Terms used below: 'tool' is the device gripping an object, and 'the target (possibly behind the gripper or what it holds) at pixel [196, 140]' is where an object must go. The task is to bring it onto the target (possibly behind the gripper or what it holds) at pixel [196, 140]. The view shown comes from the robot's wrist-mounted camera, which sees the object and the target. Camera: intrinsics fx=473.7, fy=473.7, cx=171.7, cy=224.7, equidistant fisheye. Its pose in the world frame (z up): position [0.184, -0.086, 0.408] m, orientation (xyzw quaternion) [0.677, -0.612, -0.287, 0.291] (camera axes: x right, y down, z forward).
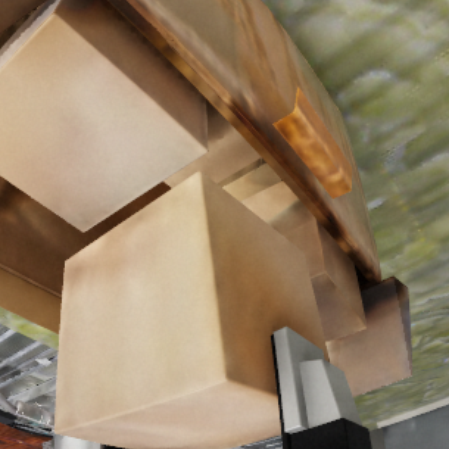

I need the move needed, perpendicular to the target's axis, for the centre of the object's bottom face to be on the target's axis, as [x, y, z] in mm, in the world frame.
[-7.0, -4.3, 0.0]
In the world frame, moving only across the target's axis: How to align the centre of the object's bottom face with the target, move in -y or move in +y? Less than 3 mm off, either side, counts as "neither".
-y
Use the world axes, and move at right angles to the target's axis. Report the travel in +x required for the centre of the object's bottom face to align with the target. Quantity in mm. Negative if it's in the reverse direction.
-7.0
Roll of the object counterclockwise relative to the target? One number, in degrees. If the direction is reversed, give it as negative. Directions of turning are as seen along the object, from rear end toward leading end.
1
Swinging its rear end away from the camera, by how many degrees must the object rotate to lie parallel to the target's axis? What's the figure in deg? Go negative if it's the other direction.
-3
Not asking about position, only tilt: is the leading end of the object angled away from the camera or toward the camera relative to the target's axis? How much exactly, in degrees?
Toward, 3°
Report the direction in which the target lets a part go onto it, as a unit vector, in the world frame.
[0.00, 0.00, -1.00]
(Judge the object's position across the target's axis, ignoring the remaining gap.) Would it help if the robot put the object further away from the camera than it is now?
Yes
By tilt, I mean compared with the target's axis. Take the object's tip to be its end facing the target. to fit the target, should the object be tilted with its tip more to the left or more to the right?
right
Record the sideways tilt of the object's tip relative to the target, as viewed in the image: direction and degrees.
Left, 5°
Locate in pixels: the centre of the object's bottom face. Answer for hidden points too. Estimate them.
[186, 256]
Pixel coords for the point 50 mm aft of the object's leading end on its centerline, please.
[198, 407]
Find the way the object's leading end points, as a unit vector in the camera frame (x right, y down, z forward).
[-0.05, -0.77, 0.63]
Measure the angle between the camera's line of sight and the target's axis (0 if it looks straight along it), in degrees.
38°
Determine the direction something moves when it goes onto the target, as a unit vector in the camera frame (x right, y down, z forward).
[0.03, -0.75, 0.67]
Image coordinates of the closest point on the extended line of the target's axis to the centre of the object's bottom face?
[196, 270]
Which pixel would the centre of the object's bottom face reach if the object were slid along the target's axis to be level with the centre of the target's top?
[188, 126]
